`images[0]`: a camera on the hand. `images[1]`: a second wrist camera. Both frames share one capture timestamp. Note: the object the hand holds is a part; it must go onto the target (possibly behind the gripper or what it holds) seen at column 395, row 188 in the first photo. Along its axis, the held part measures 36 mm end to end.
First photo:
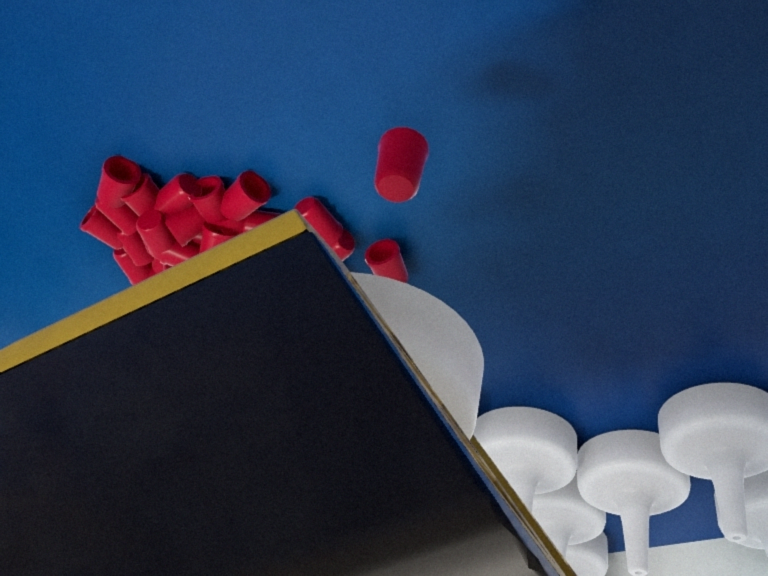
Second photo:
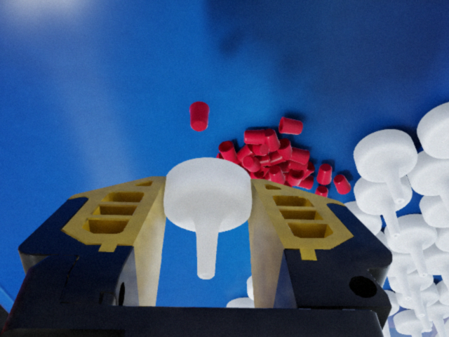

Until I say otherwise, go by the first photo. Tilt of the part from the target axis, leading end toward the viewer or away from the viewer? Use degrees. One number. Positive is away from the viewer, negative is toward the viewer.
-1
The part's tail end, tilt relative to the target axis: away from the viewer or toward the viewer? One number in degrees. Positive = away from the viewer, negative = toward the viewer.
1
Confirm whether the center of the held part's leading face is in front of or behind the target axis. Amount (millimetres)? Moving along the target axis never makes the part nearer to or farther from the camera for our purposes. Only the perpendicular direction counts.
behind, 4 mm
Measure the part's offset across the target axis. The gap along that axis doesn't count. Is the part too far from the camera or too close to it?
Too far from the camera, by 4 mm.
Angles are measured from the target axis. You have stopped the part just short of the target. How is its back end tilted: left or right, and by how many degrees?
Left, 3°
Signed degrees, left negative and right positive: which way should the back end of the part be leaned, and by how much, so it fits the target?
+3°
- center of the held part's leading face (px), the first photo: (369, 350)
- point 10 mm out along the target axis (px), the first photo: (387, 232)
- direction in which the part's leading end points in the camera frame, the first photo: [0.19, -0.74, 0.65]
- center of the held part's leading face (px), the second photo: (208, 185)
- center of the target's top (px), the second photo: (199, 126)
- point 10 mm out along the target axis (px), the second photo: (198, 144)
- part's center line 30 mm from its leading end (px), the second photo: (206, 259)
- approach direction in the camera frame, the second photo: [-0.02, -0.75, 0.66]
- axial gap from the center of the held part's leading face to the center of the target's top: 29 mm
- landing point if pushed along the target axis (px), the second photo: (208, 130)
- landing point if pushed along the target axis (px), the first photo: (396, 209)
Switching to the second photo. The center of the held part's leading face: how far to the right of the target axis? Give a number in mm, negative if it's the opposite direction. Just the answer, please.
4
